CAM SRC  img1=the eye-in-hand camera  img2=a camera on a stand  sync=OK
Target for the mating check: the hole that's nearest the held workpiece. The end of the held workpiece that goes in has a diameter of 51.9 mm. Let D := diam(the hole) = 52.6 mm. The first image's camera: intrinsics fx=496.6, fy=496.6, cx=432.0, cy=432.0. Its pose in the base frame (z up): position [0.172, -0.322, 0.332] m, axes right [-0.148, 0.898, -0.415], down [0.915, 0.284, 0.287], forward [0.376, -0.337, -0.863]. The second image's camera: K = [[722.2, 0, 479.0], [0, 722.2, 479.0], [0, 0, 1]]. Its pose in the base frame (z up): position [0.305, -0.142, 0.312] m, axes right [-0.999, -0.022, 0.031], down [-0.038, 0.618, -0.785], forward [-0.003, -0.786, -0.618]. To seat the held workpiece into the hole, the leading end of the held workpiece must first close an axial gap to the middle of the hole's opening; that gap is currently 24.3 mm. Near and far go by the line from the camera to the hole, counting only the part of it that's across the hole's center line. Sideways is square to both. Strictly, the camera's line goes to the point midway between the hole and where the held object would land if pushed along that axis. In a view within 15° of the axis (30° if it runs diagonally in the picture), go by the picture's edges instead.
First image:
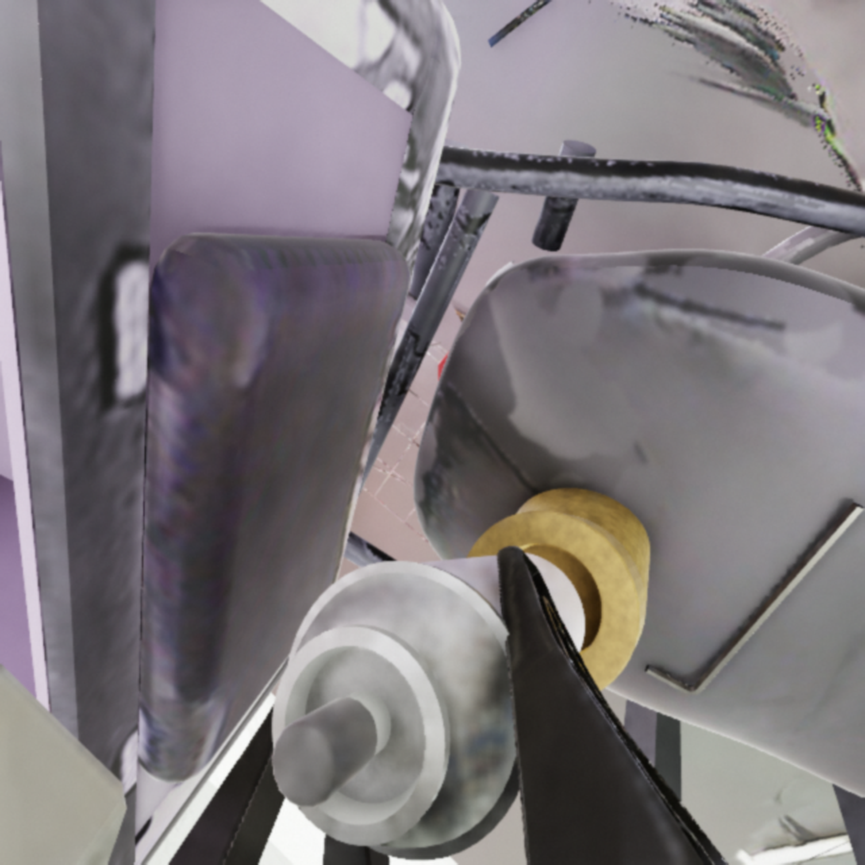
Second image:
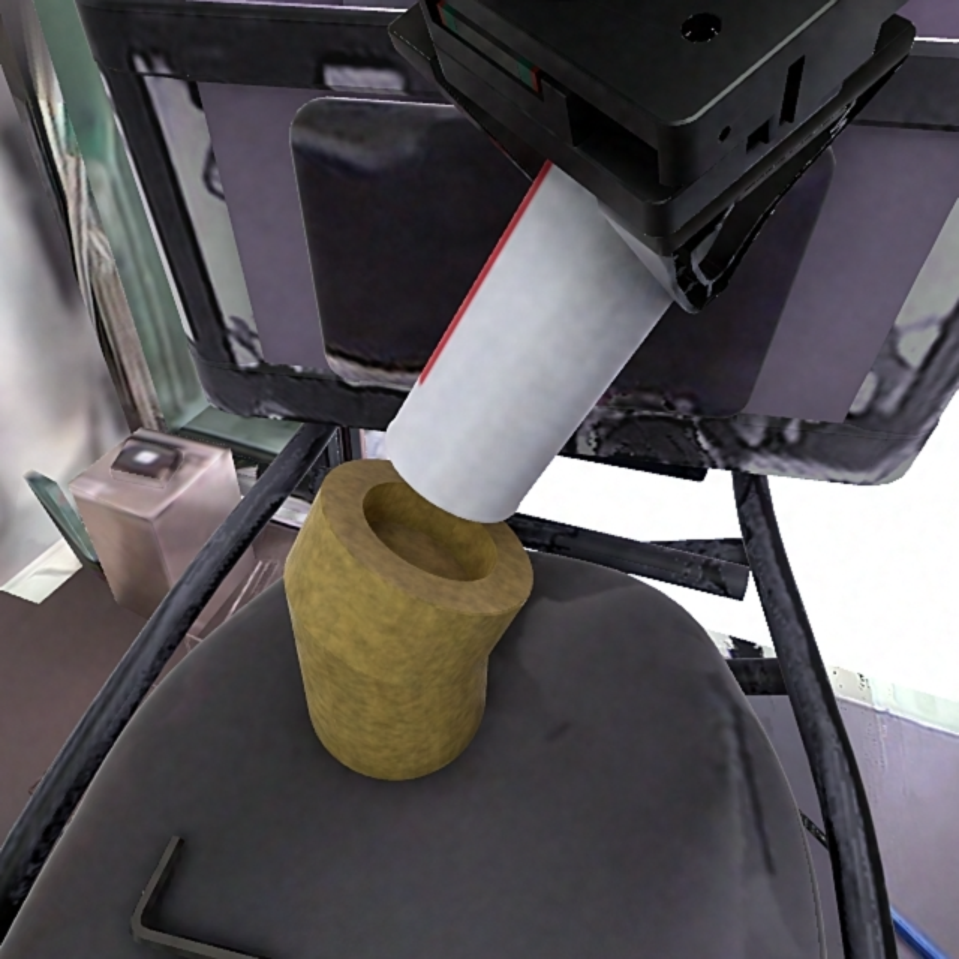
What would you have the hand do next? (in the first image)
Tilt the held workpiece's tail end 5 degrees farther from the camera, pivoting on its leading end. Move the held workpiece 1 mm up in the image and 4 mm closer to the camera. Then push it straight in.
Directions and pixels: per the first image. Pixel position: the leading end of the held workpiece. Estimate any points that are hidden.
(519, 616)
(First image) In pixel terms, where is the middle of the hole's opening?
(541, 602)
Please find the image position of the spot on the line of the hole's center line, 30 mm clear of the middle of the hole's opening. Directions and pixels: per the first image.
(522, 611)
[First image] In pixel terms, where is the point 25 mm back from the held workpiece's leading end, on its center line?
(506, 626)
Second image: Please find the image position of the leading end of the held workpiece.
(452, 468)
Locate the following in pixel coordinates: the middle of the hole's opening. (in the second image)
(432, 528)
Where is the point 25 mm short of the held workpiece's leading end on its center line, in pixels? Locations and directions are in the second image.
(490, 412)
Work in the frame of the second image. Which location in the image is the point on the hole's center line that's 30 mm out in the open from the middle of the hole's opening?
(470, 461)
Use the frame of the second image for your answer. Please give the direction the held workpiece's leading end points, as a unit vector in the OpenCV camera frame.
[-0.50, 0.72, 0.48]
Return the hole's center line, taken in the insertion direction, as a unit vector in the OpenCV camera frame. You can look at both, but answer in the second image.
[-0.46, 0.78, 0.42]
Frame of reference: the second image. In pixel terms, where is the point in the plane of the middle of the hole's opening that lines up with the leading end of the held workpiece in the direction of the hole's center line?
(422, 522)
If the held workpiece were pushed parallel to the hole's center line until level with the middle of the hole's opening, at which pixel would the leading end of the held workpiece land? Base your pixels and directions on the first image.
(535, 609)
